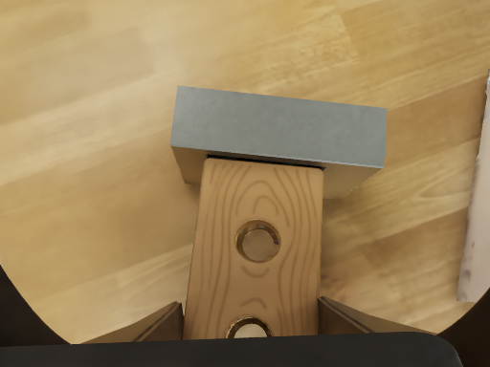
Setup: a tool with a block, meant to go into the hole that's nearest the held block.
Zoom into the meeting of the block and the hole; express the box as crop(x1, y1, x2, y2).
crop(110, 60, 370, 320)
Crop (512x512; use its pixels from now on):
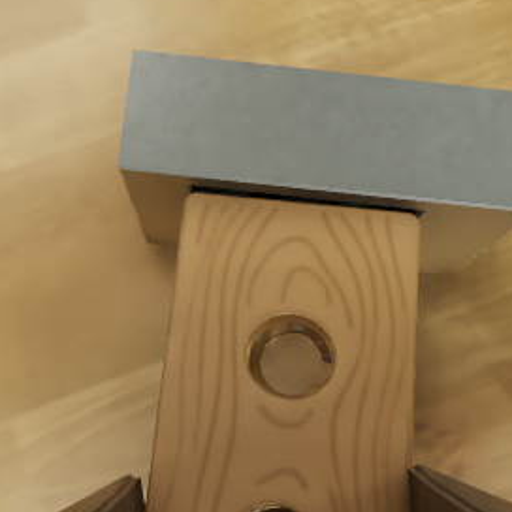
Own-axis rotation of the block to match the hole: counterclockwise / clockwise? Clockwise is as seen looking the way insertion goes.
Clockwise
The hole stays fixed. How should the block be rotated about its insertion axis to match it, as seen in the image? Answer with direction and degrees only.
clockwise 3.6 degrees
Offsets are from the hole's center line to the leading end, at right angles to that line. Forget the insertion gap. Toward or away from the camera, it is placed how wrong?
Too much toward the camera
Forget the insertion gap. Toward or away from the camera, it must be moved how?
Away from the camera
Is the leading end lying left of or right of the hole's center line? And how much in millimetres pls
Left, 0.6 mm
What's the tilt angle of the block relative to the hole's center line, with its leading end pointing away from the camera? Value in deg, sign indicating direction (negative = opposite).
7.2
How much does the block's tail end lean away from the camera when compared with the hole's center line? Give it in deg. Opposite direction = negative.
-7.2
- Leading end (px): [301, 206]
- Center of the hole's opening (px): [304, 205]
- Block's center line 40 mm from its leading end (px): [281, 437]
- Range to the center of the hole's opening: 17.5 cm
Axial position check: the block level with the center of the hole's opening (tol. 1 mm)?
Yes
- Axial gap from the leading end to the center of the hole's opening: 0.9 mm
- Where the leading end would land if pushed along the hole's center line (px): [301, 201]
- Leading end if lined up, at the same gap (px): [304, 209]
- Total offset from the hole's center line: 2.4 mm
